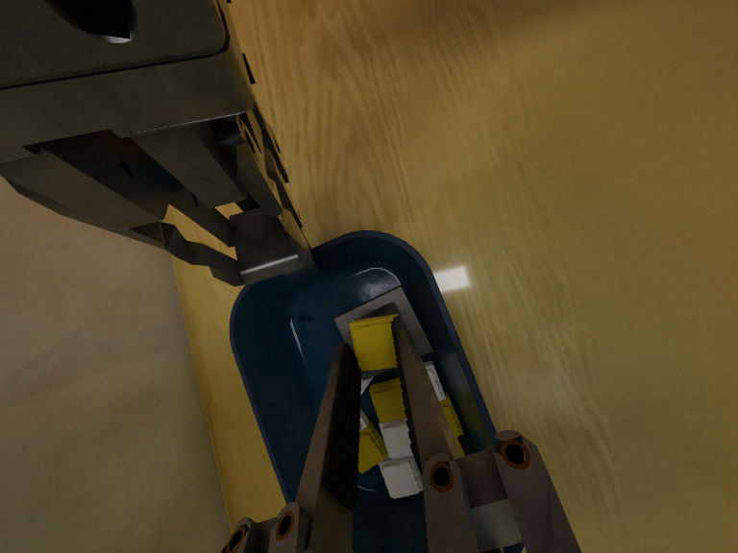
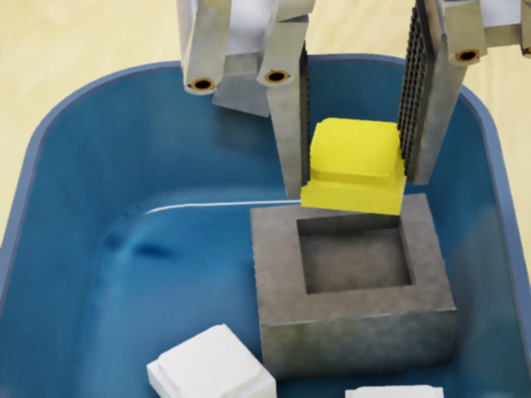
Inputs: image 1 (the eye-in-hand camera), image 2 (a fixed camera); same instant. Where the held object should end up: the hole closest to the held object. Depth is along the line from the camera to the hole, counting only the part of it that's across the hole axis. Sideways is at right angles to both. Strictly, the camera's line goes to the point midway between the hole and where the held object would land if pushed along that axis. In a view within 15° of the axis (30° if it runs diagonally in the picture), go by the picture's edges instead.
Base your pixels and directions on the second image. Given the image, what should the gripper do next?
Roll the held object 16° counterclockwise, as seen from its rear end. Then slide it straight in.

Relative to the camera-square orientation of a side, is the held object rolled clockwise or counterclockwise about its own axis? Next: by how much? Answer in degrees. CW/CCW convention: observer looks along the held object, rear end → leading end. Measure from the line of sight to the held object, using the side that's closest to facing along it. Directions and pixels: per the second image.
Clockwise, 10°

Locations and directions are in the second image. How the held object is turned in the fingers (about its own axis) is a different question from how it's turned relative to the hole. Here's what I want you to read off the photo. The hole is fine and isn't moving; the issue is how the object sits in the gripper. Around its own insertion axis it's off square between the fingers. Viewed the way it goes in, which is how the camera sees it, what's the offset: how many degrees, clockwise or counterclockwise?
17 degrees clockwise
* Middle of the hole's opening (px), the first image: (383, 330)
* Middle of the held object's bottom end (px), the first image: (379, 340)
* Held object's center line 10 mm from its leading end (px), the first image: (377, 344)
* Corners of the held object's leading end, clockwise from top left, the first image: (352, 320), (398, 313), (406, 360), (361, 365)
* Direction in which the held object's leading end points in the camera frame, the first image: [0.18, -0.02, 0.98]
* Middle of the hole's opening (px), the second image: (354, 250)
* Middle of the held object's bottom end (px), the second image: (357, 178)
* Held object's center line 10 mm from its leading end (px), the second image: (356, 155)
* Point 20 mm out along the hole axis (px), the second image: (354, 207)
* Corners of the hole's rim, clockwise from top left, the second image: (296, 219), (399, 210), (416, 284), (306, 294)
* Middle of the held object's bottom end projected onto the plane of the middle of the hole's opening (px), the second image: (357, 247)
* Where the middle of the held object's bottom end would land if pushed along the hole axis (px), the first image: (384, 328)

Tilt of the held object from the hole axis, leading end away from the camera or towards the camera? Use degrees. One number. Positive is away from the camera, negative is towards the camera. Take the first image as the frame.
-1

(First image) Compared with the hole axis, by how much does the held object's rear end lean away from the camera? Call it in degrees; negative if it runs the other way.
1
